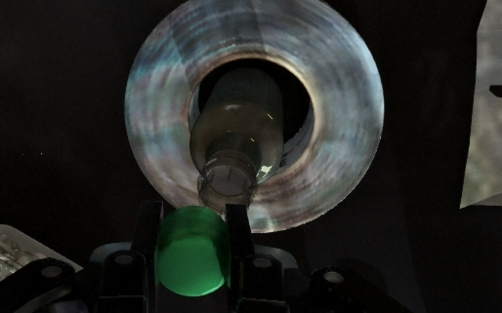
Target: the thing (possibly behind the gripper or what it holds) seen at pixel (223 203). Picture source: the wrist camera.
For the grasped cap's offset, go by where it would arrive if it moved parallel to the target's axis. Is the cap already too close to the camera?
No
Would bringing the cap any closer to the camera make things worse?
No
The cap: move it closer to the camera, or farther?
Closer
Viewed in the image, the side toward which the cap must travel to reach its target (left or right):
Right
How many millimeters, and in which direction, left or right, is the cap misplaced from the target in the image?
8 mm, left
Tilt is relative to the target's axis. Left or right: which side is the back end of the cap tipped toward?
Right
